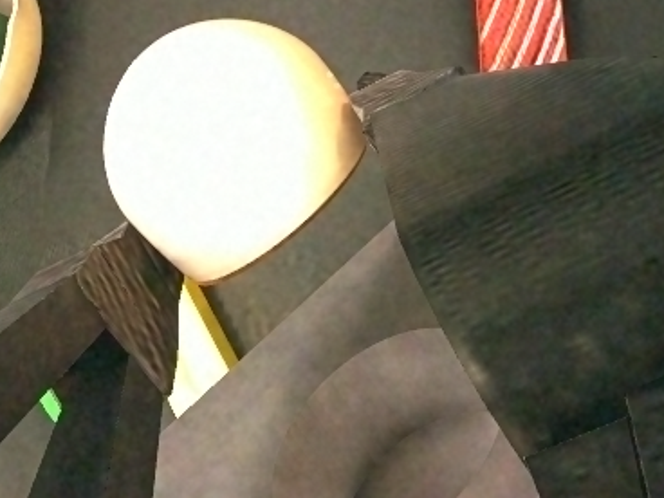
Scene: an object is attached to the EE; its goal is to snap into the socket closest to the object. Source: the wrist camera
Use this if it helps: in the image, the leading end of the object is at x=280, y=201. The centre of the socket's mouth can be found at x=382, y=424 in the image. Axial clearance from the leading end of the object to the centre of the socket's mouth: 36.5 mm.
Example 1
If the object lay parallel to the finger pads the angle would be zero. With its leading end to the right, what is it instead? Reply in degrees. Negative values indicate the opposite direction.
10
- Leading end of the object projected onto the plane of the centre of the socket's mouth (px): x=400, y=377
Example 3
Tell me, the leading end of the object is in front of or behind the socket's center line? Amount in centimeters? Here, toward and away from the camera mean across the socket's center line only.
Behind, 0.64 cm
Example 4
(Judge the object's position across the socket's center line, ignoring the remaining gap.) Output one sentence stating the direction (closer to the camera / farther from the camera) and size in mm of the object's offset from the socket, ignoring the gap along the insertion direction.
The object is 6.4 mm farther from the camera.
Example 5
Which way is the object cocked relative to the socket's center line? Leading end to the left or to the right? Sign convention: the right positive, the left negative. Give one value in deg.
5
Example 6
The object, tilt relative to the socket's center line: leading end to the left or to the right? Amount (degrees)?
Right, 5°
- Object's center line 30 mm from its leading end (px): x=158, y=55
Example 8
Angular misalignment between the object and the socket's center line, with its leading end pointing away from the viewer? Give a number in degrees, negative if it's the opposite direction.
-2
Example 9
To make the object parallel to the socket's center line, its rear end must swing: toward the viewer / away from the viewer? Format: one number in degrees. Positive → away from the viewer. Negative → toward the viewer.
-2
